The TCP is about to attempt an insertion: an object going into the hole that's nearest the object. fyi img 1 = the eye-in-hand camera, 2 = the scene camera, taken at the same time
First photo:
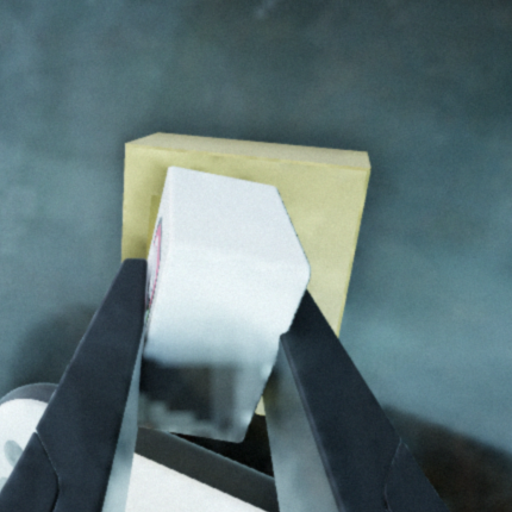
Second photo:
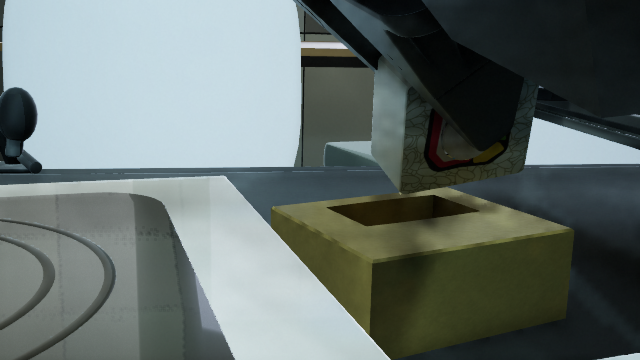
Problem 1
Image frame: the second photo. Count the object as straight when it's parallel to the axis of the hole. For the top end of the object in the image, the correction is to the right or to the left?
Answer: left
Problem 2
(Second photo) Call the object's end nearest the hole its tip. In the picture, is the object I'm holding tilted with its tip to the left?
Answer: Yes
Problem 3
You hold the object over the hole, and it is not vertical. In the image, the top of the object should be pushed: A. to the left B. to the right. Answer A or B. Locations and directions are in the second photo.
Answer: A
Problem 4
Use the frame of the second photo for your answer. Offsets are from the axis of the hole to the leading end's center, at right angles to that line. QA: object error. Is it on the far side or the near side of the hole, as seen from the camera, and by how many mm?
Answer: Far side, 2.8 mm
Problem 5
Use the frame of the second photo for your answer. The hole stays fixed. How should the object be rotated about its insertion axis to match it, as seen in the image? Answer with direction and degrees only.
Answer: counterclockwise 10 degrees
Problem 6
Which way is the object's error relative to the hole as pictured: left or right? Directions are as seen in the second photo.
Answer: Right
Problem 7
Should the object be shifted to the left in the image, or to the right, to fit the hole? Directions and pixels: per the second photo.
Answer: It should be shifted to the left.
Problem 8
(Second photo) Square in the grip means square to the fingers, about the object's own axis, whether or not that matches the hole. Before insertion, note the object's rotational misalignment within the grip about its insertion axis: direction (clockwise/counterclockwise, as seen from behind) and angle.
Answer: Clockwise, 11°
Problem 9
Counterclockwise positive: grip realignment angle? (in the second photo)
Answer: +11°
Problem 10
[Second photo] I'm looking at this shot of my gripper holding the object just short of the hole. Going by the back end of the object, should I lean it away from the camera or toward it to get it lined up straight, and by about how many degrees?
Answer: Away from the camera, 20°
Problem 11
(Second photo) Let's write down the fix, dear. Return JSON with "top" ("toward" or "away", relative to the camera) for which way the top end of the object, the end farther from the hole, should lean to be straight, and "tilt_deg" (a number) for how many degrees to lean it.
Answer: {"top": "away", "tilt_deg": 20}
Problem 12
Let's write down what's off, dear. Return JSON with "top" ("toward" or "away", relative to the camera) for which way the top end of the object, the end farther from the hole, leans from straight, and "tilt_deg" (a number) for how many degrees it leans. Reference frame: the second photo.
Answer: {"top": "toward", "tilt_deg": 20}
